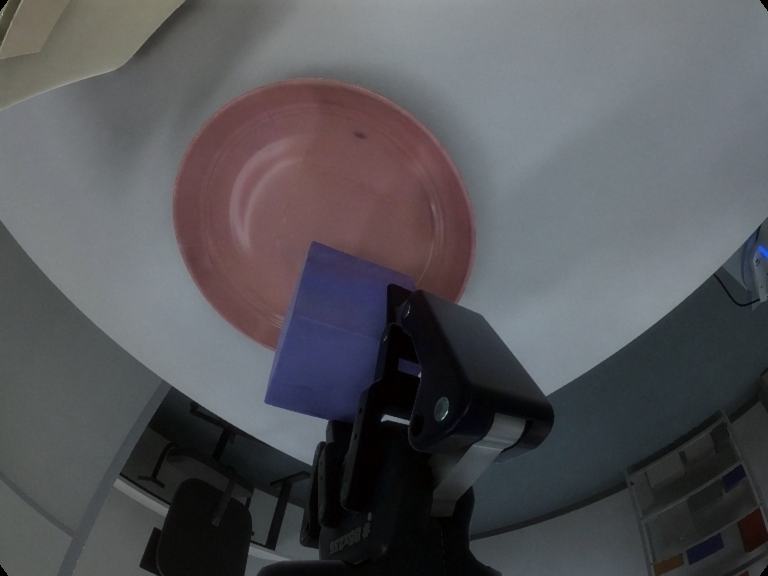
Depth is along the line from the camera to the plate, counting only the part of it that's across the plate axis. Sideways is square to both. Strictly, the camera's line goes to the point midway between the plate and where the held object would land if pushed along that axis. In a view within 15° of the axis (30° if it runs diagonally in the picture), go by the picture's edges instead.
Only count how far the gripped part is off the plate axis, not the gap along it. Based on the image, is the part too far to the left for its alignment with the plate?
No
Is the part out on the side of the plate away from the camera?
Yes
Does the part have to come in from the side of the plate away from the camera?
Yes
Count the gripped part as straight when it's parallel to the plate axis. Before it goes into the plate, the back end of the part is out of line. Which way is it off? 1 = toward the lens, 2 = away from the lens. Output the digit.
1
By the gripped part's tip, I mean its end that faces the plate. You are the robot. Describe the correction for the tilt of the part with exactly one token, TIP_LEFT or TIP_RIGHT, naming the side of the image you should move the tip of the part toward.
TIP_RIGHT
